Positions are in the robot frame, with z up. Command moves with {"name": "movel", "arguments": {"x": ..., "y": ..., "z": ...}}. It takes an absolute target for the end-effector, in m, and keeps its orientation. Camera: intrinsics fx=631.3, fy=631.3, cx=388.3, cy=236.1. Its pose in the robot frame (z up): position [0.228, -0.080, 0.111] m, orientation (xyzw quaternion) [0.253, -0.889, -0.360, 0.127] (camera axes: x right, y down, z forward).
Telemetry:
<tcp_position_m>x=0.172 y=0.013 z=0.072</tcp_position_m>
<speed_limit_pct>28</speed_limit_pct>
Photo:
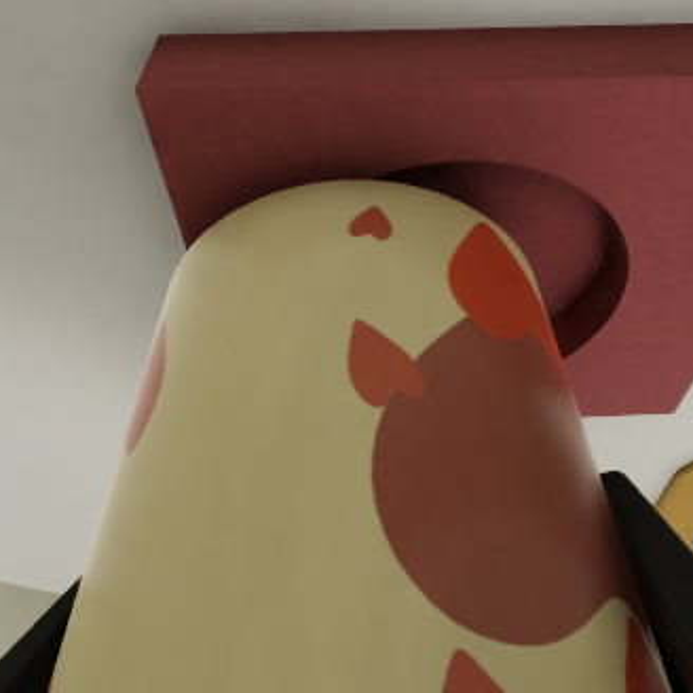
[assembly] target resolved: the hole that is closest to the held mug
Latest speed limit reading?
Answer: 28%

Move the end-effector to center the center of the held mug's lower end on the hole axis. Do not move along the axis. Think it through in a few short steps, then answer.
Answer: Now at x=0.172 y=0.013 z=0.072
Move by x=-0.018 y=-0.011 z=0.000
x: 0.172 - 0.018 = 0.154
y: 0.013 - 0.011 = 0.002
z: 0.072 + 0.000 = 0.072
Final answer: {"name": "movel", "arguments": {"x": 0.154, "y": 0.002, "z": 0.072}}
